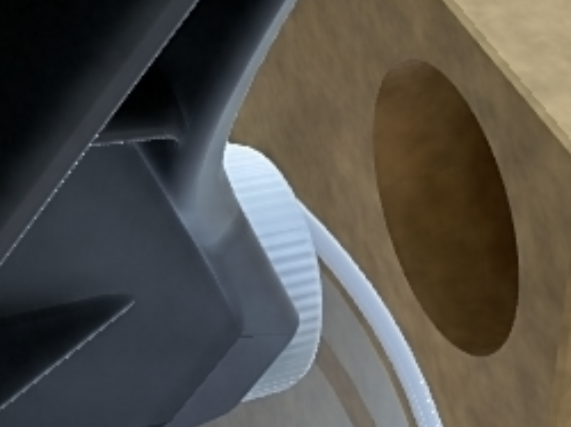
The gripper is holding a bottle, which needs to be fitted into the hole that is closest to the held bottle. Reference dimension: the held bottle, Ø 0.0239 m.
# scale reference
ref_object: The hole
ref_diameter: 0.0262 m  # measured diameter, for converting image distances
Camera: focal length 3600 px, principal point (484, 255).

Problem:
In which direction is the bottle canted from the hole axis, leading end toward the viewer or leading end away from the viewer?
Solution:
Away
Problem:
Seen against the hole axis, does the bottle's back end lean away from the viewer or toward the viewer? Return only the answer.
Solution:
Toward
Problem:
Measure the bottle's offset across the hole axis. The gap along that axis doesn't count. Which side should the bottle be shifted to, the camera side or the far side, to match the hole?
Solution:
The camera side, 2 mm.
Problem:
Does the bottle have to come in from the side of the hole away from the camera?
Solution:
Yes
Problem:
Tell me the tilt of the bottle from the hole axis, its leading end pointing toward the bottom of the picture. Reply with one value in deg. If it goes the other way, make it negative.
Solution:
3
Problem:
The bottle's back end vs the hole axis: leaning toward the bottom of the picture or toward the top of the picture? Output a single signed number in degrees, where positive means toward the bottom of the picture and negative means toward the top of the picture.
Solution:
-3
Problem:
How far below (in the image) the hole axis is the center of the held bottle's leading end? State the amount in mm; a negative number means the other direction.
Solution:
0
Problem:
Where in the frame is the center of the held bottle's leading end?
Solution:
(262, 265)
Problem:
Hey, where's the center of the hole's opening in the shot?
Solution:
(443, 208)
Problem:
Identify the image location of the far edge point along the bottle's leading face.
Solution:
(207, 280)
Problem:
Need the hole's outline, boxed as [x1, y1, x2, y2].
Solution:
[373, 58, 519, 356]
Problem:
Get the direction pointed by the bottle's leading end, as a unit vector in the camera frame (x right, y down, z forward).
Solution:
[0.83, -0.20, 0.51]
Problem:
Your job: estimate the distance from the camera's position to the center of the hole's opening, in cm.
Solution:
30.5 cm
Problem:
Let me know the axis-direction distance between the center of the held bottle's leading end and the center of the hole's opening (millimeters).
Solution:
17
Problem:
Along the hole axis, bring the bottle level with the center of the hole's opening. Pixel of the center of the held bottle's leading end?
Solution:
(437, 215)
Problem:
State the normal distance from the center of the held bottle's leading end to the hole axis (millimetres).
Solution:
2
